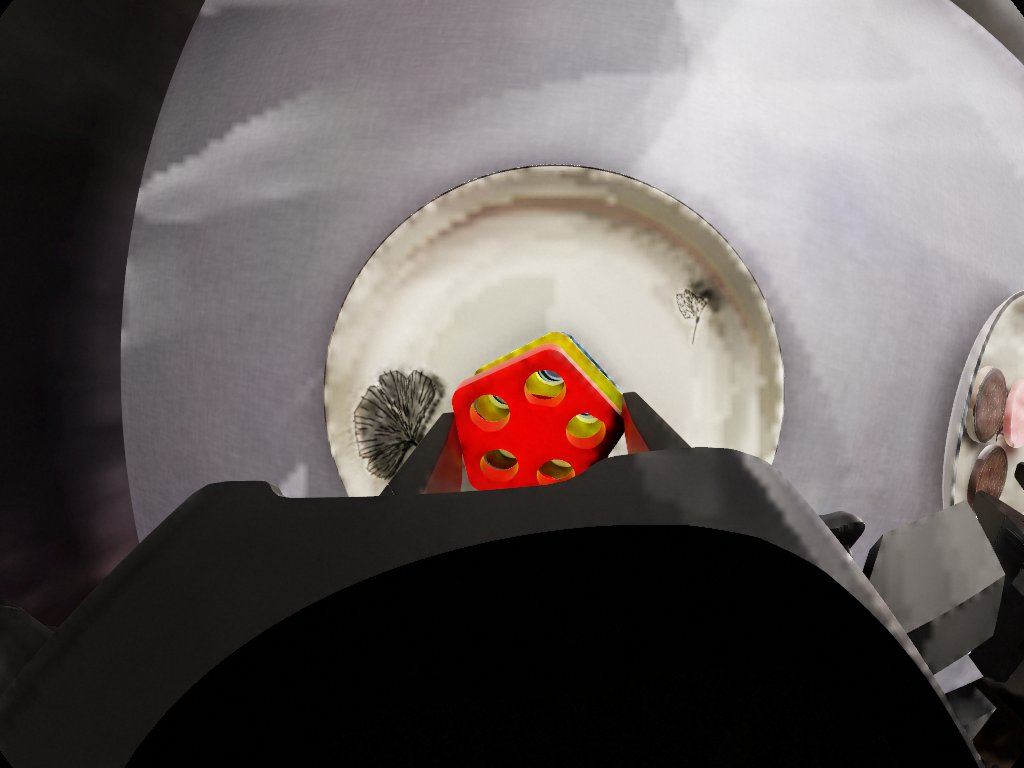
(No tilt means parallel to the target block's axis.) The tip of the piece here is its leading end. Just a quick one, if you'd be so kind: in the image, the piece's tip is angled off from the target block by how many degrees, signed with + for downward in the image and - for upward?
-12.6°

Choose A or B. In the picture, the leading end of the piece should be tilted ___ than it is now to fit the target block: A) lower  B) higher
A

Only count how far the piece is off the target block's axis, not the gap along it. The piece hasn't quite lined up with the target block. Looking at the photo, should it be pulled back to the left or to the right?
It should be pulled back to the right.

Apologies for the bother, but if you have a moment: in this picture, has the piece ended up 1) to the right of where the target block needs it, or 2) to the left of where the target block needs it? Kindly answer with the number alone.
2

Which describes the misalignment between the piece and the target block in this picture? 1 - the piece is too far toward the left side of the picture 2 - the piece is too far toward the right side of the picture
1

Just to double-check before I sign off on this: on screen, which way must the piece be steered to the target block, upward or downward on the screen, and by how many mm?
Upward, 2 mm

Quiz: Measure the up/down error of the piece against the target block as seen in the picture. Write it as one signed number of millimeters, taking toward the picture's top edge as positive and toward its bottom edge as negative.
-2 mm

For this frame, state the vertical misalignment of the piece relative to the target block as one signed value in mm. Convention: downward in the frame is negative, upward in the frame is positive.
-2 mm
